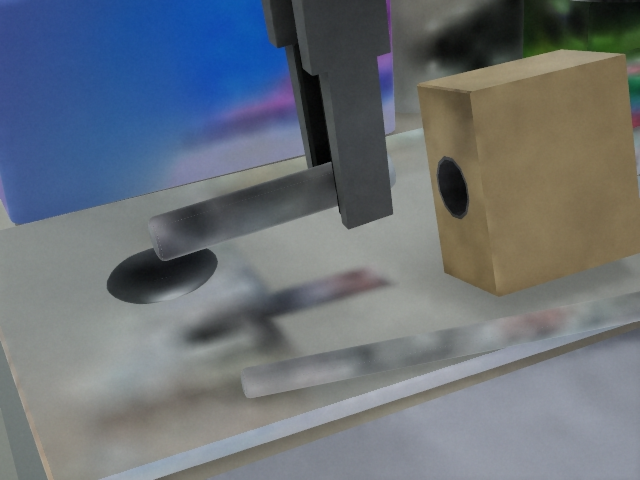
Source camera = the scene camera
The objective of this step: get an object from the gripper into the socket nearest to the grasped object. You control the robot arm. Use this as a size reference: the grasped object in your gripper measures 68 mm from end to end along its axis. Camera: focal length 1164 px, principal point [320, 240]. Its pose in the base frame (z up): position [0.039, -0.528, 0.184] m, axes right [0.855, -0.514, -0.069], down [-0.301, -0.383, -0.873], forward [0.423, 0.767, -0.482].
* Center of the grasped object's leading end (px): [388, 166]
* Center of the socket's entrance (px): [452, 187]
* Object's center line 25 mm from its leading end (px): [304, 193]
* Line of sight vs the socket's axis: 64°
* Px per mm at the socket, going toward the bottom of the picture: 3.6
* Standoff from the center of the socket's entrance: 18.2 mm
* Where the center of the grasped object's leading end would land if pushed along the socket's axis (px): [446, 151]
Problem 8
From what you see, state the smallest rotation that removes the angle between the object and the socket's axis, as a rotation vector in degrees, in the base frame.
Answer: [0, 3, 1]
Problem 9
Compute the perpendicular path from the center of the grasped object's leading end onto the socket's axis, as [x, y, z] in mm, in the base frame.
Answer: [-0.4, -3.1, -9.9]
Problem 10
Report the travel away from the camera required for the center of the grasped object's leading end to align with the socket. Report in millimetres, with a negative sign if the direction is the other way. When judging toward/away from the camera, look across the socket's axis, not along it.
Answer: 2.0
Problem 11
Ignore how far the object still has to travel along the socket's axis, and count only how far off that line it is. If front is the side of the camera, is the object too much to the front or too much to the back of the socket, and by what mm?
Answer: Too much to the front, 2.0 mm.
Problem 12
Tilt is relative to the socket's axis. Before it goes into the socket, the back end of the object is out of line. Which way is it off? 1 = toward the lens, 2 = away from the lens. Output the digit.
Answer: 2
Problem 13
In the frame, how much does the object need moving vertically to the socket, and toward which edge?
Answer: 10.2 mm, toward the bottom edge
